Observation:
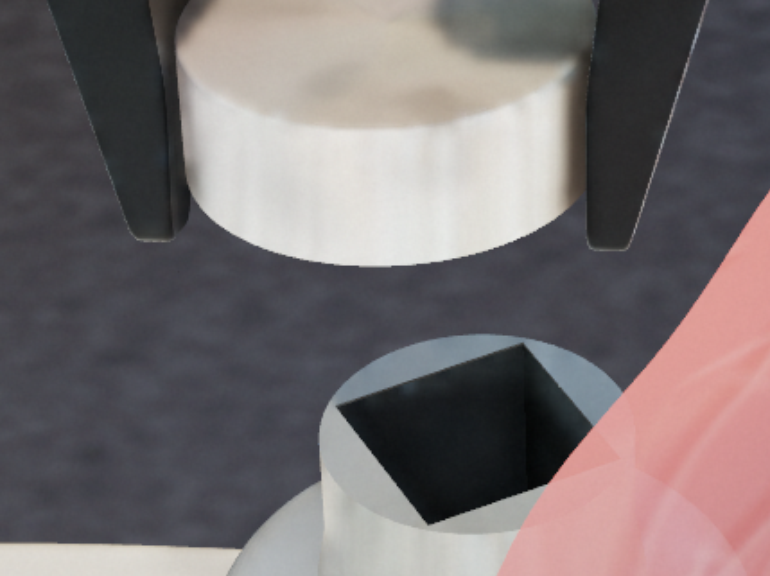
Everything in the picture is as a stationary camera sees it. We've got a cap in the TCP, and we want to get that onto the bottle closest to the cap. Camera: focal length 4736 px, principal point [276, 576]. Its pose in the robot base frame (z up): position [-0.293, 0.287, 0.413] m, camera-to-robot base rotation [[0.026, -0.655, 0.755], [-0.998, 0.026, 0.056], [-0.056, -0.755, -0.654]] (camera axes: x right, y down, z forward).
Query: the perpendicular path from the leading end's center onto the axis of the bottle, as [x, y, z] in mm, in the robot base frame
[-4.9, -7.1, 0.0]

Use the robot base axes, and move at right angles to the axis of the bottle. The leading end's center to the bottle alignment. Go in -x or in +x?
-x

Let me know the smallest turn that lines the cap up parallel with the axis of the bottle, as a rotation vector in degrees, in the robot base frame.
[0, -5, 0]

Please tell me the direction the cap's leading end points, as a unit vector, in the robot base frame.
[-0.09, -0.01, -1.00]

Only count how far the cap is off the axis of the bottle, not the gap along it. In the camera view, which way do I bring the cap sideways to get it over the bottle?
To the right

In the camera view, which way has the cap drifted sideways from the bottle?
To the left

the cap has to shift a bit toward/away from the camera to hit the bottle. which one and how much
toward, 5.1 mm

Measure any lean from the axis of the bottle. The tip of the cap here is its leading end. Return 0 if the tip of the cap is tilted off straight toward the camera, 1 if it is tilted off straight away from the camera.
0

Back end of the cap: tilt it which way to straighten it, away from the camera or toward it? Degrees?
Toward the camera, 5°

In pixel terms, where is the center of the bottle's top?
[476, 431]

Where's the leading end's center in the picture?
[392, 155]

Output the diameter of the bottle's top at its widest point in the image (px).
315

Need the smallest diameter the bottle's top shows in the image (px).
197

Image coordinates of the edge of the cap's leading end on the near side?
[395, 265]

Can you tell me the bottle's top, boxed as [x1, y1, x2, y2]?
[320, 335, 632, 532]

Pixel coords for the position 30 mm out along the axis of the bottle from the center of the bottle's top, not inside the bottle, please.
[467, 185]

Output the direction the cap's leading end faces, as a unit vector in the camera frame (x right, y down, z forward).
[0.06, 0.81, 0.59]

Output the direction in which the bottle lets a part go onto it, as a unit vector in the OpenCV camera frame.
[0.06, 0.75, 0.65]

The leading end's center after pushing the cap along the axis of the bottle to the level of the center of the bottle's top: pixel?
[404, 402]
